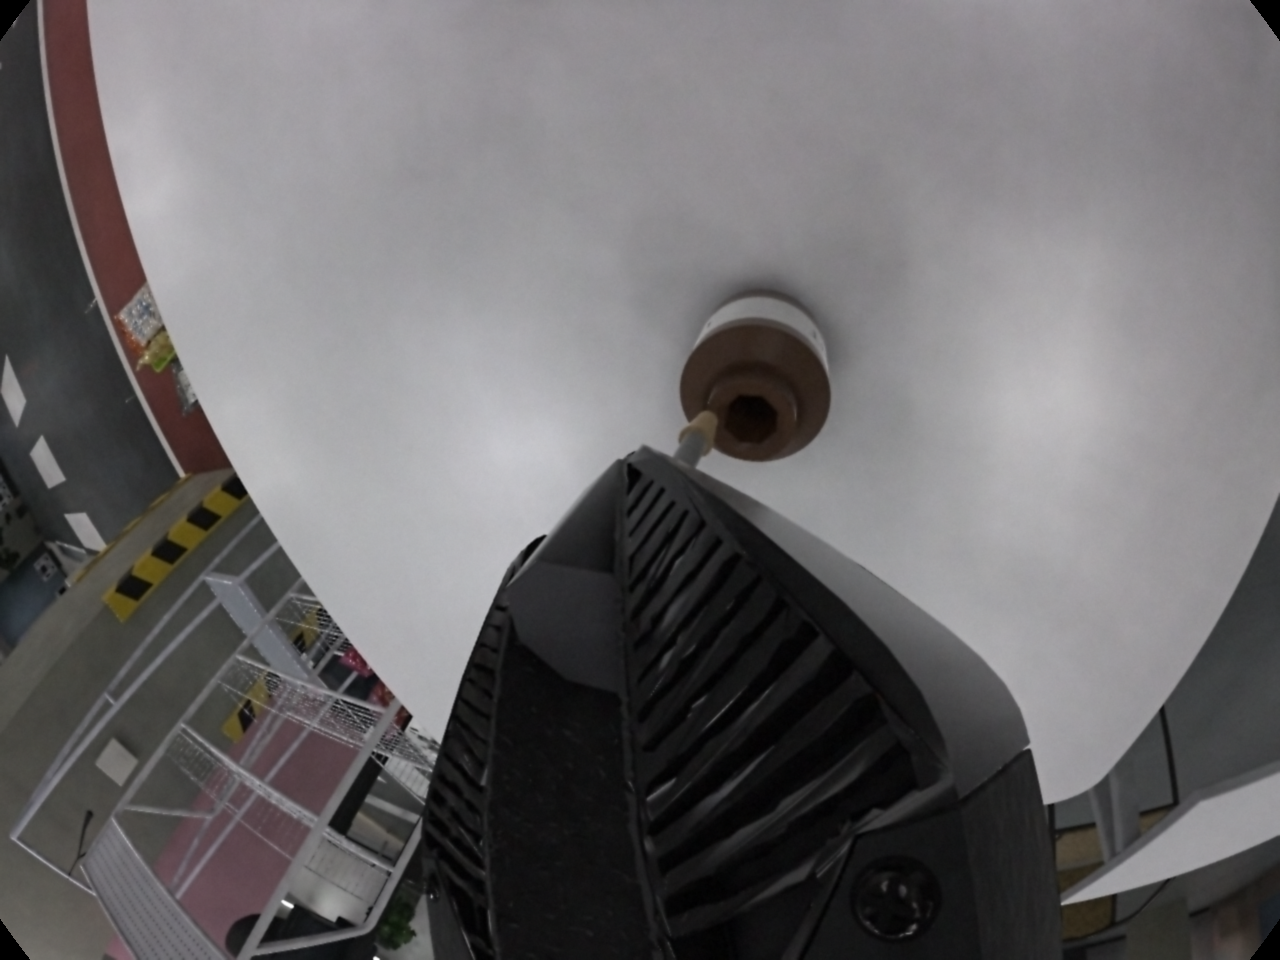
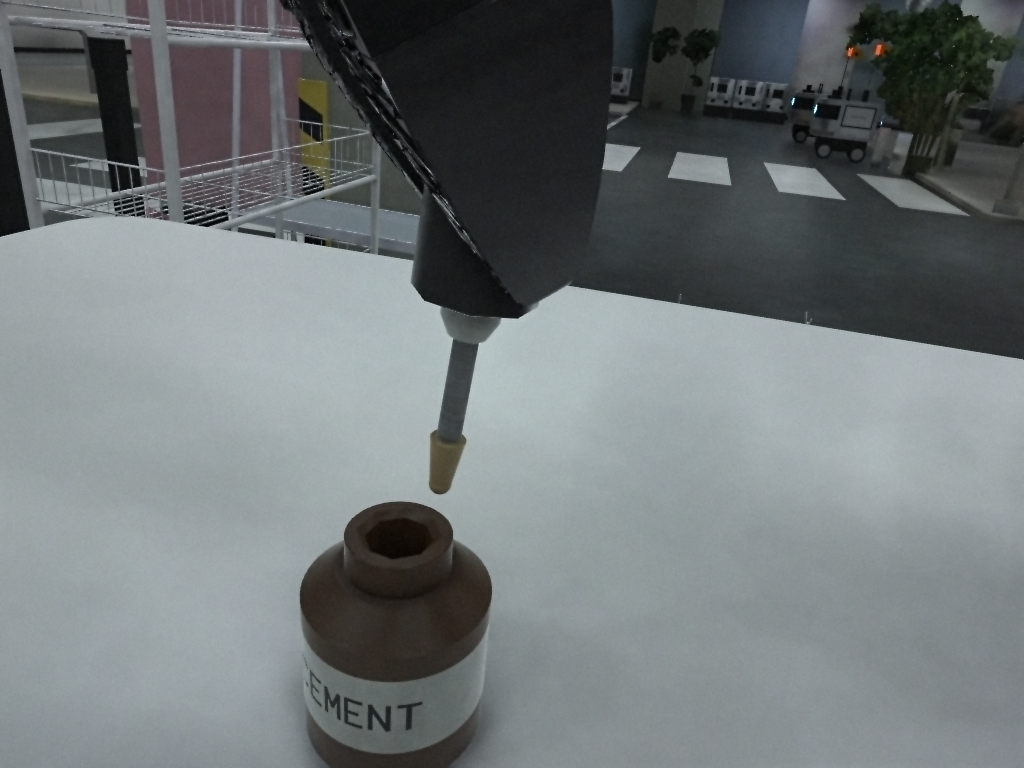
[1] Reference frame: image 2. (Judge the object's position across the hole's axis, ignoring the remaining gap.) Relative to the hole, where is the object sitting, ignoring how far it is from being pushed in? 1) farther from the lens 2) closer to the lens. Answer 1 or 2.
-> 1
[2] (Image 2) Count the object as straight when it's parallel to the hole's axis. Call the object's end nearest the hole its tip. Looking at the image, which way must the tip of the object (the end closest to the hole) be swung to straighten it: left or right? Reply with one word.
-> right
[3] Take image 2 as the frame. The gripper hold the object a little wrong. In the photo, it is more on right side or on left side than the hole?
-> Right side
